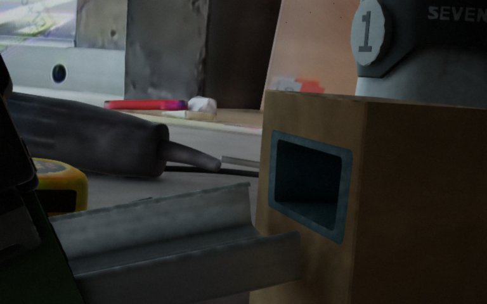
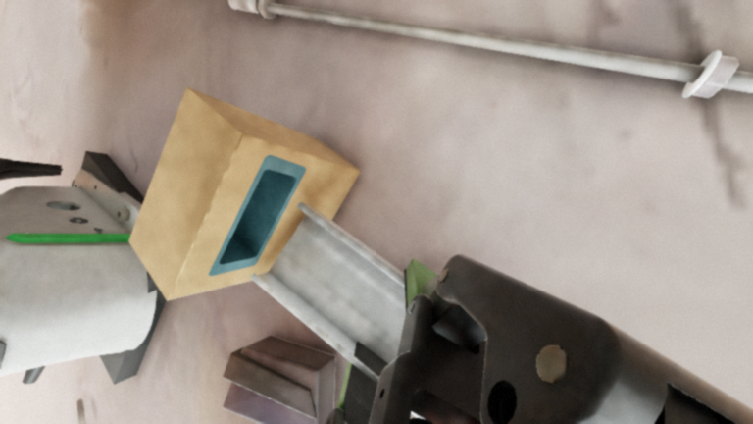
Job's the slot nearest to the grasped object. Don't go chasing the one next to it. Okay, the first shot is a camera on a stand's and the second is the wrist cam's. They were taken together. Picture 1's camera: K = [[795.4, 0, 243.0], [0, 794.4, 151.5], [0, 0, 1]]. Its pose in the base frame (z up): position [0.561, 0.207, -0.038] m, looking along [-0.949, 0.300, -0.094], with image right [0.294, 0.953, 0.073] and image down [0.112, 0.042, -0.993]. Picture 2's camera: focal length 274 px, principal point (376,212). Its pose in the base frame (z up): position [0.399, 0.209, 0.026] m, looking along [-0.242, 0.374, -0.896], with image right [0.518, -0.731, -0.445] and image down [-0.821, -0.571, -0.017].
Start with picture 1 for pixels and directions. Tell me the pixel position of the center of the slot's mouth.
(303,181)

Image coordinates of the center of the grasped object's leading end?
(272,228)

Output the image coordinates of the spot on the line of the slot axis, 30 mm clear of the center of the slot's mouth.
(210,178)

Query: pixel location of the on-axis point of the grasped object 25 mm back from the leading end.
(198,243)

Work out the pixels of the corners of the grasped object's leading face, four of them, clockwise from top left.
(247,179), (300,233), (302,284), (250,223)

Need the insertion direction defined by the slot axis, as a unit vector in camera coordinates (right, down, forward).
[0.95, 0.04, 0.30]

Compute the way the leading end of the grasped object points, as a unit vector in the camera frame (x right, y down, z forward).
[0.95, -0.16, 0.28]

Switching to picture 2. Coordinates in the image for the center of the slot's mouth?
(259,219)

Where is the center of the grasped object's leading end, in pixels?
(282,239)

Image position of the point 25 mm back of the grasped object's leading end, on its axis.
(317,267)

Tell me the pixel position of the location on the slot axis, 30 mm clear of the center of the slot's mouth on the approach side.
(297,258)

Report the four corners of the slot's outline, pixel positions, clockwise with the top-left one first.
(264,169), (299,175), (255,258), (217,264)

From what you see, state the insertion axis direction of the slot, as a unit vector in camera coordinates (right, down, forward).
[-0.73, -0.57, 0.37]

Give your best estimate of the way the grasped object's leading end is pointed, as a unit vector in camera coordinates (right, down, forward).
[-0.81, -0.56, 0.18]

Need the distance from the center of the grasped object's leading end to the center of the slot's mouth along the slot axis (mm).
5

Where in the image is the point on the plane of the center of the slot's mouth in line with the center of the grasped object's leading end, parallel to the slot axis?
(277,234)

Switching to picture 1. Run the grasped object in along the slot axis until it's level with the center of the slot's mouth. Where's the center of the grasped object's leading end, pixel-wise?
(288,228)

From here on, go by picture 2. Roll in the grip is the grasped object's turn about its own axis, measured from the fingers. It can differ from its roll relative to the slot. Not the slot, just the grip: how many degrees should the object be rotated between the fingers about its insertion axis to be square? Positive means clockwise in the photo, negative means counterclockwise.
-11°

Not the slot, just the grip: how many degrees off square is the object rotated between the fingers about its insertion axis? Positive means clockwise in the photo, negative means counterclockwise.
11°

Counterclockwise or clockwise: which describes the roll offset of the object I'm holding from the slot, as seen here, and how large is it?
Clockwise, 10°.

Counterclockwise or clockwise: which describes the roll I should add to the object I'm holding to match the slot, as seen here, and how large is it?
Counterclockwise, 10°.

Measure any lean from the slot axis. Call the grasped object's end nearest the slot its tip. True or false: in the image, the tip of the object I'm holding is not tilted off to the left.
False

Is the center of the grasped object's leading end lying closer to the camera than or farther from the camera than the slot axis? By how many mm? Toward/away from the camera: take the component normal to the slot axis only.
20 mm farther

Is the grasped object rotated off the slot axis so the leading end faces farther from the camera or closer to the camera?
closer

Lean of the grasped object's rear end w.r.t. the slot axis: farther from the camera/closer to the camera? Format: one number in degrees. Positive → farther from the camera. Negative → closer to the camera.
10
